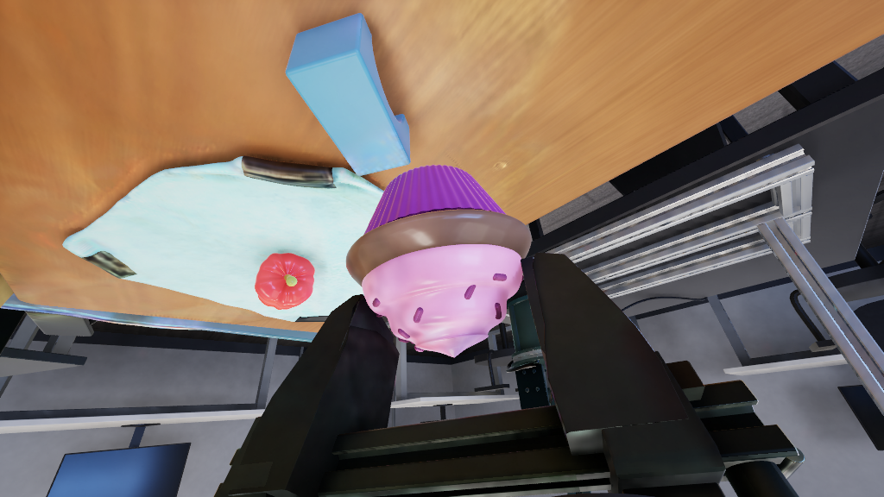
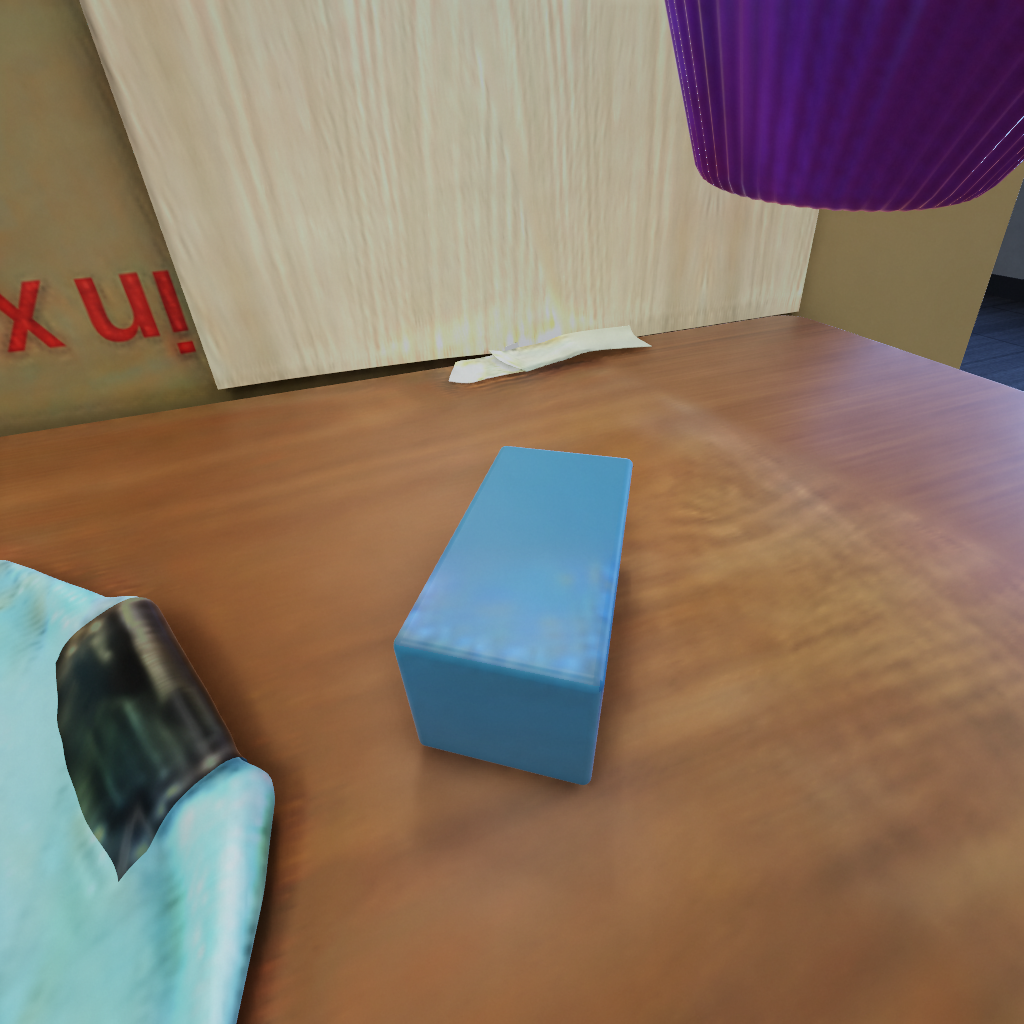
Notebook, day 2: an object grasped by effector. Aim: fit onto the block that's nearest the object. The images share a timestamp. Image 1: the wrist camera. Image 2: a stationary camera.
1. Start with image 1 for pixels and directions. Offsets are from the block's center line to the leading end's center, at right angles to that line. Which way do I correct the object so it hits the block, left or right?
left

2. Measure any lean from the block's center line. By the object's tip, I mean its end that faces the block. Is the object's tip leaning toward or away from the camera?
It's leaning toward the camera.

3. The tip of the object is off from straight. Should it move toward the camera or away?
away

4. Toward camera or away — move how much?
19.6 mm away from the camera.

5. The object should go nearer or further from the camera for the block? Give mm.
Further, 19.6 mm.

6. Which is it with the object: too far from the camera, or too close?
Too close to the camera, 19.6 mm.

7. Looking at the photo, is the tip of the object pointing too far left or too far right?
It's pointing too far left.
